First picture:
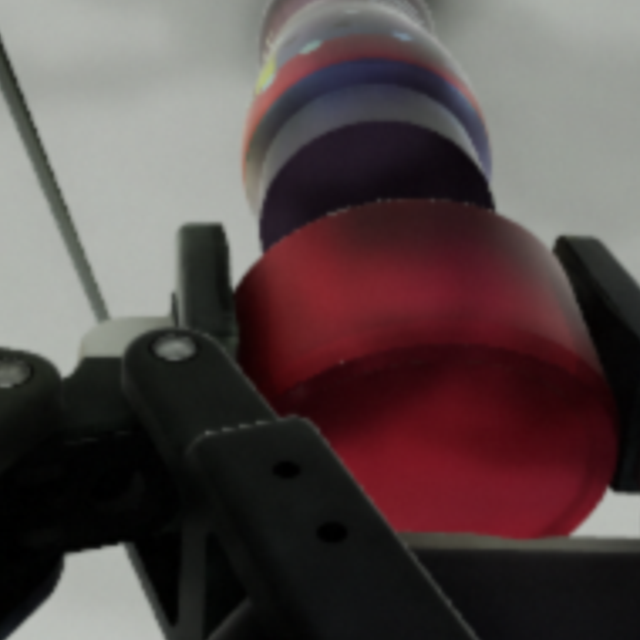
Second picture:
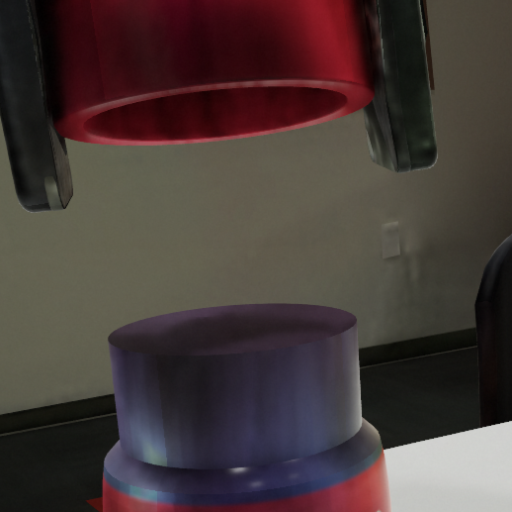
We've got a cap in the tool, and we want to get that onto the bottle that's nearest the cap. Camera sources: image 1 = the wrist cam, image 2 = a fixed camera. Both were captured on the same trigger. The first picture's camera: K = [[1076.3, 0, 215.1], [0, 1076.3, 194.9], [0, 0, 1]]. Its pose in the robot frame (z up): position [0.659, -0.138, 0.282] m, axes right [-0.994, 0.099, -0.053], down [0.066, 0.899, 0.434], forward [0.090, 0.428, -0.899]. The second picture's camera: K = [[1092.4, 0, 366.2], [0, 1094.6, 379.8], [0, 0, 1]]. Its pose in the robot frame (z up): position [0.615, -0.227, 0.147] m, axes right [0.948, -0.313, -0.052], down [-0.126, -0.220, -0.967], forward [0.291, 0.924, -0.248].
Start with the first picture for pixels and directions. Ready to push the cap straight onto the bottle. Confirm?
Not yet. Swing the cap's tail end 11° toward the camera, pivoting on its leading end. Then slide it straight on.
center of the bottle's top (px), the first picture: x=376, y=228
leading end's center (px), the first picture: x=394, y=334
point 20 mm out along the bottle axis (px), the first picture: x=386, y=286
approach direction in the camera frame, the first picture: [0.05, -0.43, 0.90]
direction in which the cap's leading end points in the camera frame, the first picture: [0.01, -0.59, 0.80]
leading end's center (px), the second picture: x=217, y=116
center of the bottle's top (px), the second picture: x=234, y=326
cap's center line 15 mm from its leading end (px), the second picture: x=204, y=22
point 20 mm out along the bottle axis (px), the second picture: x=224, y=207
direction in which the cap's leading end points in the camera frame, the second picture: [0.13, 0.99, 0.08]
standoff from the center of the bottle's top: 35 mm
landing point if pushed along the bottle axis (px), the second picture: x=235, y=327
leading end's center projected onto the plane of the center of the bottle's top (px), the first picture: x=375, y=227
